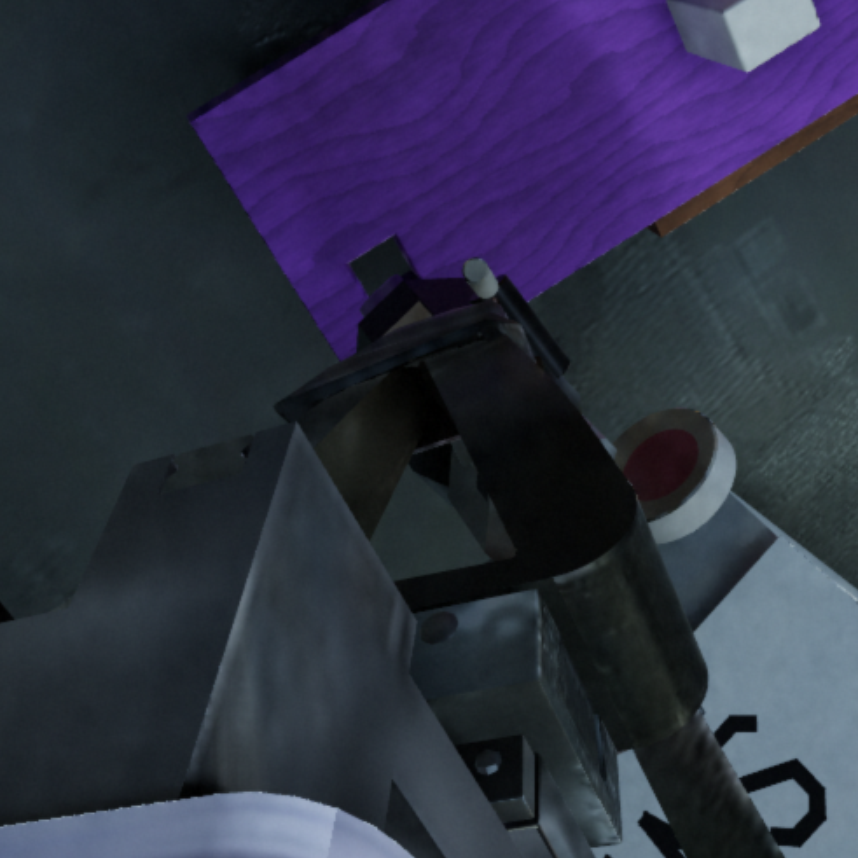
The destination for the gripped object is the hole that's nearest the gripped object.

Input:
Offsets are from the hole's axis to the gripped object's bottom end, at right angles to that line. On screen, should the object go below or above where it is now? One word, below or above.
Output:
below
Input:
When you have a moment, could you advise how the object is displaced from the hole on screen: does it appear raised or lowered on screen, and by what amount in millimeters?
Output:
Raised, 2 mm
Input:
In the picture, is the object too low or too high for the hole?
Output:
It's too high in the picture.
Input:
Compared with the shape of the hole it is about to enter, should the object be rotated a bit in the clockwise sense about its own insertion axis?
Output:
Yes
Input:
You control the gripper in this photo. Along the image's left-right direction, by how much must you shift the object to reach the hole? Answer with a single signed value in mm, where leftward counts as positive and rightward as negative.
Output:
-5 mm
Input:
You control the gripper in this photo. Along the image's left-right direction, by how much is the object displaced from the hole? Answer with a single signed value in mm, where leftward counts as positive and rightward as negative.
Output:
+5 mm
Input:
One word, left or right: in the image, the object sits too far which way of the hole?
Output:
left
